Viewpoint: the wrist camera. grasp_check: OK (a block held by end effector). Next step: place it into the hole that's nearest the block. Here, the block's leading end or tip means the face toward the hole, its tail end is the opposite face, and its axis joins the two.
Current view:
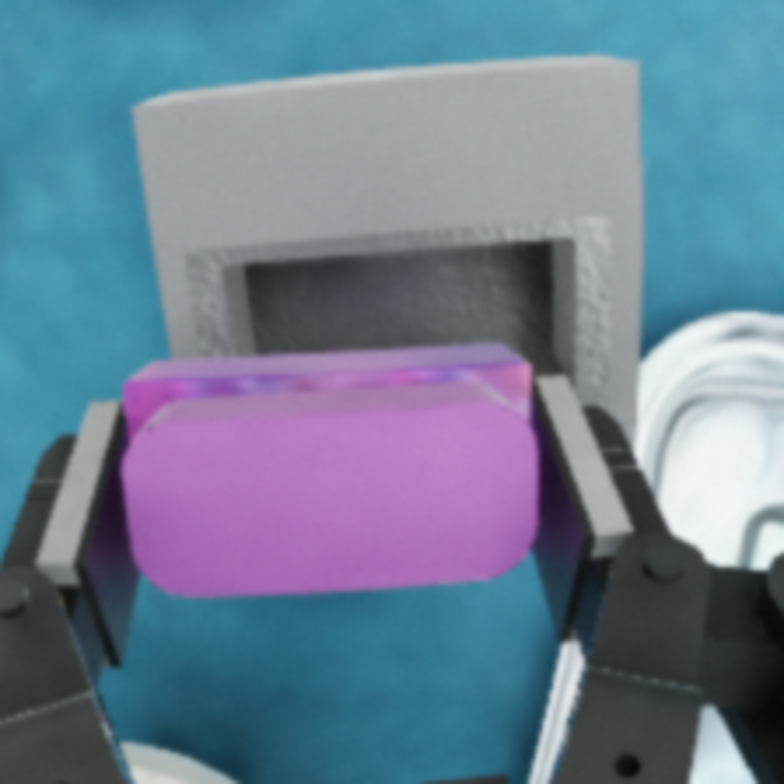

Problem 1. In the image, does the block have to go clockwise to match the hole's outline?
No.

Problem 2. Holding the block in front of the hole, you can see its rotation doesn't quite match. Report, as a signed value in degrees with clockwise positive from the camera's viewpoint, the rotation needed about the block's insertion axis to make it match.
-3 degrees

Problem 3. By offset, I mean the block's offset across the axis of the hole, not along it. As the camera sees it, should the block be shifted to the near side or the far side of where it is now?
the near side

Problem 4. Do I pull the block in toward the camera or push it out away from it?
Pull it in toward the camera, 14 mm.

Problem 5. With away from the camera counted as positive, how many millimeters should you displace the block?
-14 mm

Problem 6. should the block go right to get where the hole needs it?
yes

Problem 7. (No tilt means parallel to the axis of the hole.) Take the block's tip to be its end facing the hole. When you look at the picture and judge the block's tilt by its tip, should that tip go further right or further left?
The tip should go further right.

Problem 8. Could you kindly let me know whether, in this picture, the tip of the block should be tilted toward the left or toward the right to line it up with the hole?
The tip should be tilted toward the right.

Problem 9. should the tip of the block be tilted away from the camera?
no

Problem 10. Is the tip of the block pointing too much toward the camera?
No

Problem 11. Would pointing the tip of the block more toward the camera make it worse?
No
